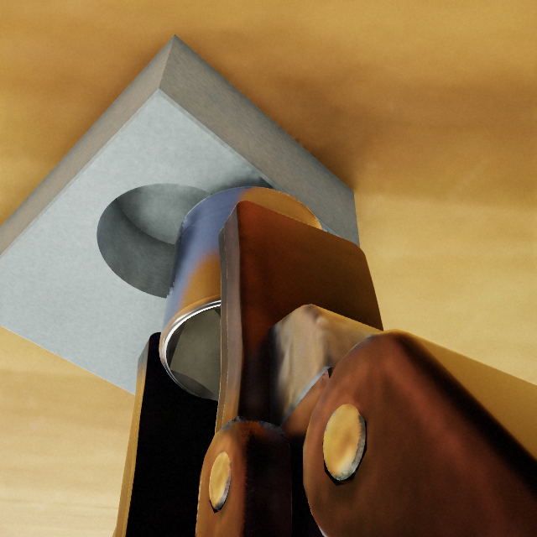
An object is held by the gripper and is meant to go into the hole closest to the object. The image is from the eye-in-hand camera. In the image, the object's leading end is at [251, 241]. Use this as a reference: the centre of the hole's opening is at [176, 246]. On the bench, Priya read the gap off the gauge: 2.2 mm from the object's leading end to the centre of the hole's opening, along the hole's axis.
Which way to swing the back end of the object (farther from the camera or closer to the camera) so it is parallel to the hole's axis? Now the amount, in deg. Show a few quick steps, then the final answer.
If it were straight, the object would be seen about 42° from end-on
It's seen about 41° from end-on
Its back end leans 42 - 41 = 1° closer to the camera, so its leading end points farther from the camera
Final answer: 1 degree farther

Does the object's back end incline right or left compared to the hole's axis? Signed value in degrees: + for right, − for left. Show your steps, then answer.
Leading end at [251, 241]
10 mm back along its center line: [250, 278]
If it were straight, that would be at [248, 279]
The difference has a component of 1.4 px right
At about 5.76 px/mm, that's 1.4 / 5.76 = 0.2 mm
Its back end leans asin(0.2 / 10) = 1° that way, so its leading end points left
Final answer: 1

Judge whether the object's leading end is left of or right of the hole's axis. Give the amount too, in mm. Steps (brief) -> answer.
Leading end at [251, 241], hole at [176, 246]
Gap along the axis ≈ 2.2 mm
Pushed straight in, it lands at [251, 233]
Its miss has a component of 73.2 px right
Scale that way ≈ 5.3 px/mm
Offset = 73.2 / 5.3 = 13.8 mm
Final answer: 13.8 mm right

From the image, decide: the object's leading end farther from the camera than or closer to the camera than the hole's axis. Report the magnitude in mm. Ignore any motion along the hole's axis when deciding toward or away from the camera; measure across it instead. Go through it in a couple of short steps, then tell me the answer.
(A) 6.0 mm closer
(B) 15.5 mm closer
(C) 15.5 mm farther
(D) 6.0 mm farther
Leading end at [251, 241], hole at [176, 246]
Gap along the axis ≈ 2.2 mm
Pushed straight in, it lands at [251, 233]
Its miss has a component of 23.6 px closer to the camera
Scale that way ≈ 3.91 px/mm
Offset = 23.6 / 3.91 = 6.0 mm
Final answer: A
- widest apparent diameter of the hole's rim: 159 px
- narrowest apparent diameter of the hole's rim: 114 px
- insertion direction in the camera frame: [0.03, -0.70, 0.72]
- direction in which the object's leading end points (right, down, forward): [0.00, -0.68, 0.73]
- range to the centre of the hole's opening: 12.2 cm
